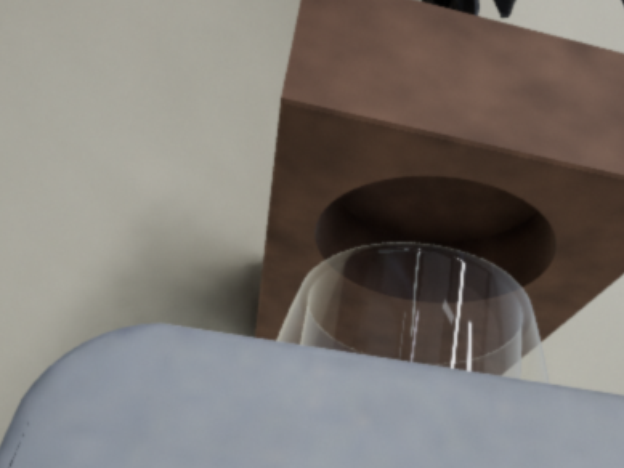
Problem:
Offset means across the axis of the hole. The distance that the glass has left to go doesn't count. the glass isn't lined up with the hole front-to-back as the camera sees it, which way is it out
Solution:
forward, toward the camera
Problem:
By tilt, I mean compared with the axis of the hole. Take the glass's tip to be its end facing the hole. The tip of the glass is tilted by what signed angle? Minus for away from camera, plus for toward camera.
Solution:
-6°
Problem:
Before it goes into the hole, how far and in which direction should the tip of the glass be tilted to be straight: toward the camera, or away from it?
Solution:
6° toward the camera
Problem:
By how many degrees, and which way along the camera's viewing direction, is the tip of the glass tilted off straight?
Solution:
6° away from the camera
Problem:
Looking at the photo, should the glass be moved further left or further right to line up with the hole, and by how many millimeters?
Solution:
Further right, 4 mm
